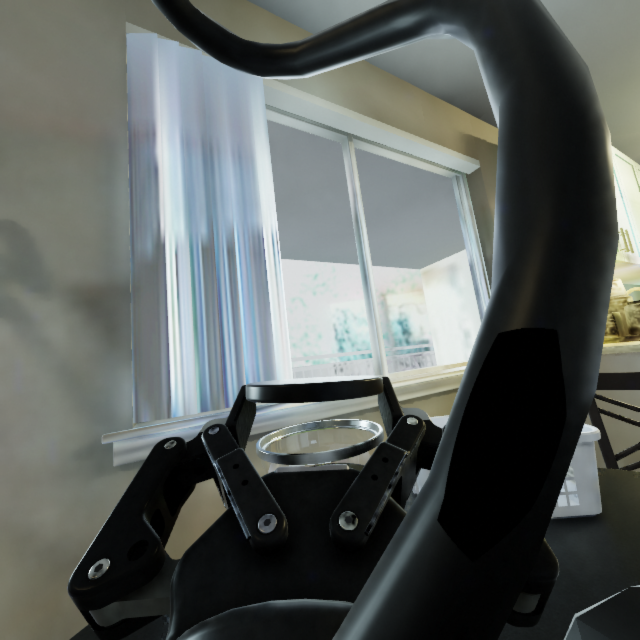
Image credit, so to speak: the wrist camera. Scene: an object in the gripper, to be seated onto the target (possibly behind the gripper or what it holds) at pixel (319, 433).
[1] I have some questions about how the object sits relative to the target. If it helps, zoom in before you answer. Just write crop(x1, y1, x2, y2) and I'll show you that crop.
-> crop(210, 320, 450, 560)
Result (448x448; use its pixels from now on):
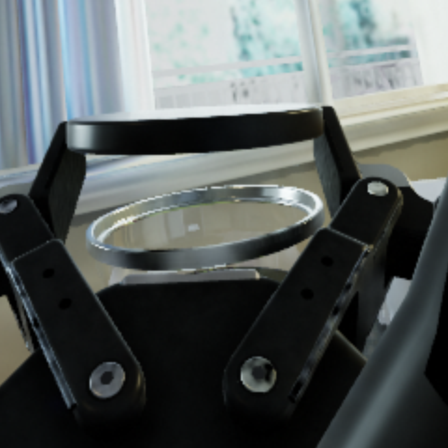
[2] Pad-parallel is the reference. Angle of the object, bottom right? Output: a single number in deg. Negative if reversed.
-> 0
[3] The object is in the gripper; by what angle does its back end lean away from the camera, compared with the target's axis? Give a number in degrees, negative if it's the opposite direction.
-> 1
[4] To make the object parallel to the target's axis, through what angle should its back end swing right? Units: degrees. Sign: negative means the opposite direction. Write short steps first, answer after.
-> Bottom at (196, 139)
10 mm back along its center line: (195, 107)
If it were straight, that would be at (193, 108)
The difference has a component of 1.9 px right
At about 3.05 px/mm, that's 1.9 / 3.05 = 0.6 mm
Its back end leans asin(0.6 / 10) = 3° that way, so its bottom points left
Answer: -3
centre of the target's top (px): (204, 211)
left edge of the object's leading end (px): (70, 146)
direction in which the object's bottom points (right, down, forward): [0.06, 0.98, -0.17]
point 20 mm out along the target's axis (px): (197, 148)
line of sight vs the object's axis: 85 degrees
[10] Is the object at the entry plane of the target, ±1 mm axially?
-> no
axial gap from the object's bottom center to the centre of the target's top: 23.4 mm
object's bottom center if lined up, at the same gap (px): (196, 138)
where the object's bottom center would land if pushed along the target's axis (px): (205, 214)
